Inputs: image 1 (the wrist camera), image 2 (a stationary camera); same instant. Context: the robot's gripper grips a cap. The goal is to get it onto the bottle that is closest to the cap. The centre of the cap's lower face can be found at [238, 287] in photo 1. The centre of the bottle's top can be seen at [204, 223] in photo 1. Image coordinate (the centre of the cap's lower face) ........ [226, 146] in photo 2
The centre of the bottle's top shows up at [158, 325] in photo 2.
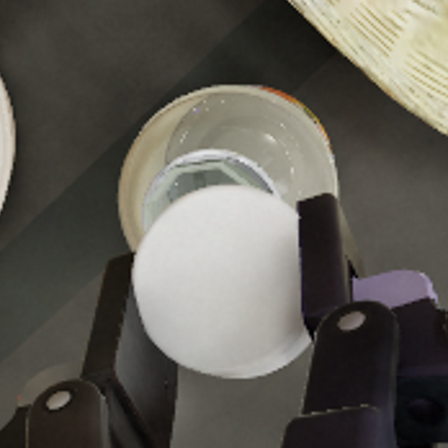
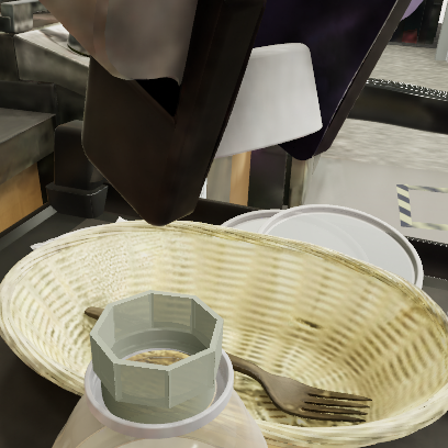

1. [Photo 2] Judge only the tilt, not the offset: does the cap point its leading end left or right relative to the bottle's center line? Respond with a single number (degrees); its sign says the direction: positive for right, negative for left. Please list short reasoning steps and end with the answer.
Leading end at [226, 146]
10 mm back along its center line: [214, 88]
If it were straight, that would be at [229, 89]
The difference has a component of 13.7 px left
At about 5.89 px/mm, that's 13.7 / 5.89 = 2.3 mm
Its tail end leans asin(2.3 / 10) = 13° that way, so its leading end points right
Answer: 13

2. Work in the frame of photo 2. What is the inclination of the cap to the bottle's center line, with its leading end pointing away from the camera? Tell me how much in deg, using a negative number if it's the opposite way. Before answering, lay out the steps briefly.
If it were straight, the cap would be seen about 71° from end-on
It's seen about 85° from end-on
Its tail end leans 85 - 71 = 14° away from the camera, so its leading end points towards the camera
Answer: -14
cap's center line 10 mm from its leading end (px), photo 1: [227, 279]
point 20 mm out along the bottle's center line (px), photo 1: [192, 237]
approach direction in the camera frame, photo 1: [0.09, 0.06, 0.99]
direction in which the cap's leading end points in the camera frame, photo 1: [0.19, 0.38, 0.91]
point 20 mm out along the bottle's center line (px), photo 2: [155, 244]
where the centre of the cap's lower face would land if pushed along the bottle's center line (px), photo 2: [218, 327]
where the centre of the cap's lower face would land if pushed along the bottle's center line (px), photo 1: [255, 250]

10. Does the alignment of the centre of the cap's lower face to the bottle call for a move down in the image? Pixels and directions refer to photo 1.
no

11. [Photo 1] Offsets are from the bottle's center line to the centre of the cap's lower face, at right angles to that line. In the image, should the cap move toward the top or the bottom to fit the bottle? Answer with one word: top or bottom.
top
